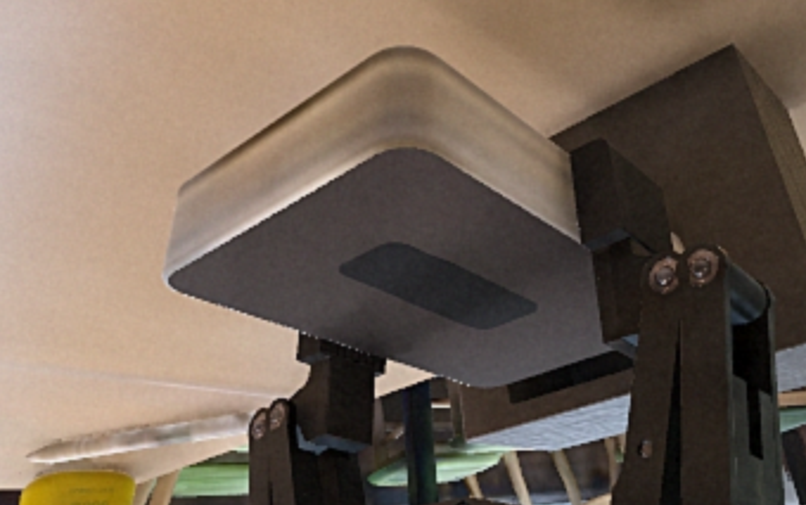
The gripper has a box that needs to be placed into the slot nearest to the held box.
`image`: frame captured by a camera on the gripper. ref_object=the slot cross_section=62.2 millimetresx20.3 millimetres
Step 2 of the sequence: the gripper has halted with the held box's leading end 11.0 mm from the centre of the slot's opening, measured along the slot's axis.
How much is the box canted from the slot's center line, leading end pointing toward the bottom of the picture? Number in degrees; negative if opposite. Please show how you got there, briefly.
Leading end at (582, 323)
50 mm back along its center line: (436, 252)
If it were straight, that would be at (439, 273)
The difference has a component of 19.1 px toward the top of the picture
At about 5.51 px/mm, that's 19.1 / 5.51 = 3.5 mm
Its rear end leans asin(3.5 / 50) = 4° that way, so its leading end points toward the bottom of the picture
Final answer: 4
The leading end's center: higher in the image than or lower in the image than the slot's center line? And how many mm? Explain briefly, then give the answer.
Leading end at (582, 323), slot at (606, 331)
Gap along the axis ≈ 11.0 mm
Pushed straight in, it lands at (606, 331)
Its miss has a component of 0.2 px toward the top of the picture
Scale that way ≈ 4.19 px/mm
Offset = 0.2 / 4.19 = 0.0 mm
Final answer: 0.0 mm
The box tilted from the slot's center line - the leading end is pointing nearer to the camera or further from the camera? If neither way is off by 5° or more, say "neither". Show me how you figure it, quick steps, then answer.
If it were straight, the box would be seen about 33° from end-on
It's seen about 36° from end-on
Its rear end leans 36 - 33 = 3° further from the camera, so its leading end points nearer to the camera
Final answer: neither
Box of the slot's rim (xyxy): [499, 249, 741, 405]
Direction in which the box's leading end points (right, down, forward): [0.62, 0.38, 0.68]
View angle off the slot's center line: 31°
